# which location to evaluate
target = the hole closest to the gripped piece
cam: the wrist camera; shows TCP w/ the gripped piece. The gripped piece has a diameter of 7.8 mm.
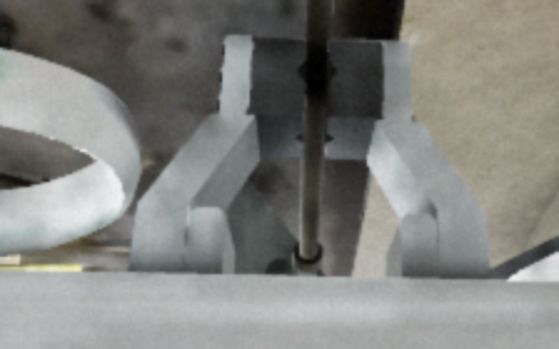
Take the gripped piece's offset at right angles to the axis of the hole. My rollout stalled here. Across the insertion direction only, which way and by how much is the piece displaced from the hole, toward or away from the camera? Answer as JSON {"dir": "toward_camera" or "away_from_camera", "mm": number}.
{"dir": "away_from_camera", "mm": 3.4}
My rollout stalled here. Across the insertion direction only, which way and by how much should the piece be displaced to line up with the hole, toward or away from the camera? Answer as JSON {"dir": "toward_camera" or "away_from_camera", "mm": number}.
{"dir": "toward_camera", "mm": 3.4}
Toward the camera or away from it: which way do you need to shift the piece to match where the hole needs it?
Toward
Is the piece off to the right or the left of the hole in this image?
The right
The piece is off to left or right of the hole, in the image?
Right
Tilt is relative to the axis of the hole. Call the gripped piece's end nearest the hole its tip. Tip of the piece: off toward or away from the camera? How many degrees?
Toward, 9°
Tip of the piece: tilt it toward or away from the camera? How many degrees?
Away, 9°
